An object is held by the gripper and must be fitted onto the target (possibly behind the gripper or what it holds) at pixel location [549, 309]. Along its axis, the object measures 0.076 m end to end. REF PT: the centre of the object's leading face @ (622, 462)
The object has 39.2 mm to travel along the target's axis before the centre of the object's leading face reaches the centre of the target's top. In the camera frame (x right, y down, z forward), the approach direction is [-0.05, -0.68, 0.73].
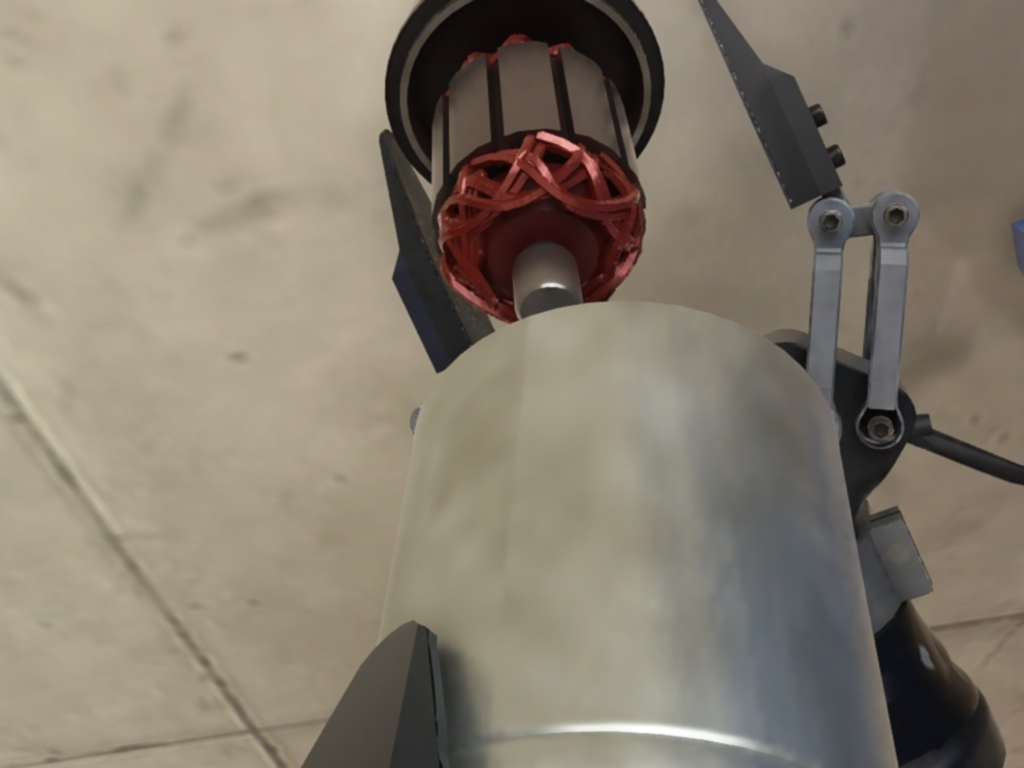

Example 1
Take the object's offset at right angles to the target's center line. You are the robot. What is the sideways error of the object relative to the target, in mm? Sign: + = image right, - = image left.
+7.8 mm

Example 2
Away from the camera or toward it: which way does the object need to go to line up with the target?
away

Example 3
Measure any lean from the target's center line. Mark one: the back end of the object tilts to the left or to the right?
left

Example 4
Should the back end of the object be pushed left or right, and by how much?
Right, 7°
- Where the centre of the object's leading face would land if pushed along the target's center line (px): (594, 289)
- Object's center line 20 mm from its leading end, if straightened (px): (640, 577)
